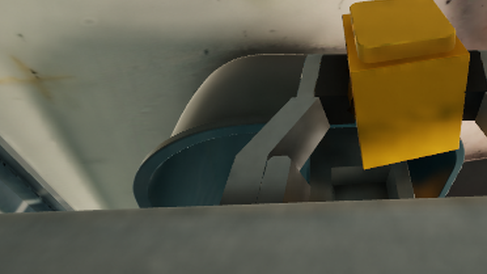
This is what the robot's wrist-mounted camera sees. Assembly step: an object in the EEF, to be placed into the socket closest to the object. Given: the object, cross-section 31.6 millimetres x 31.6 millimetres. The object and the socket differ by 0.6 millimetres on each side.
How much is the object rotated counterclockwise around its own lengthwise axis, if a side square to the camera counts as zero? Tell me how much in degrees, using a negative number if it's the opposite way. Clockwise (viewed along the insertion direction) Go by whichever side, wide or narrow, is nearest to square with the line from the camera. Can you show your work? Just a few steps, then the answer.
Across its leading end, its midline runs from (357, 131) to (442, 114)
Square to the camera, that would run from (357, 123) to (445, 121)
So it's rolled about 12° counterclockwise
So: 12
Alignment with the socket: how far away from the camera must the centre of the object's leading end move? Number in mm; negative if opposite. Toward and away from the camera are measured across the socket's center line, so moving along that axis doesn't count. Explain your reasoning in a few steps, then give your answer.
Leading end at (401, 122), socket at (366, 196)
Gap along the axis ≈ 64.3 mm
Pushed straight in, it lands at (370, 210)
Its miss has a component of 11.3 px toward the camera
Scale that way ≈ 2.08 px/mm
Offset = 11.3 / 2.08 = 5.4 mm
So: 5.4
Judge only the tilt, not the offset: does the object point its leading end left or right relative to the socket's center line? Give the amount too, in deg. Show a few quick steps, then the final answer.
Leading end at (401, 122)
30 mm back along its center line: (399, 54)
If it were straight, that would be at (423, 59)
The difference has a component of 24.4 px left
At about 3.24 px/mm, that's 24.4 / 3.24 = 7.5 mm
Its back end leans asin(7.5 / 30) = 14° that way, so its leading end points right
So: right, 14°
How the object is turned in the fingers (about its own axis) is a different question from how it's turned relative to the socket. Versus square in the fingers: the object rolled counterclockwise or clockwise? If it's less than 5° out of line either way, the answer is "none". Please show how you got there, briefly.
Across its leading end, its midline runs from (357, 131) to (442, 114)
Square in the fingers, that would run from (357, 124) to (445, 121)
So it's rolled about 12° counterclockwise
So: counterclockwise
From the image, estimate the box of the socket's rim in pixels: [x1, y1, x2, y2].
[331, 164, 404, 237]
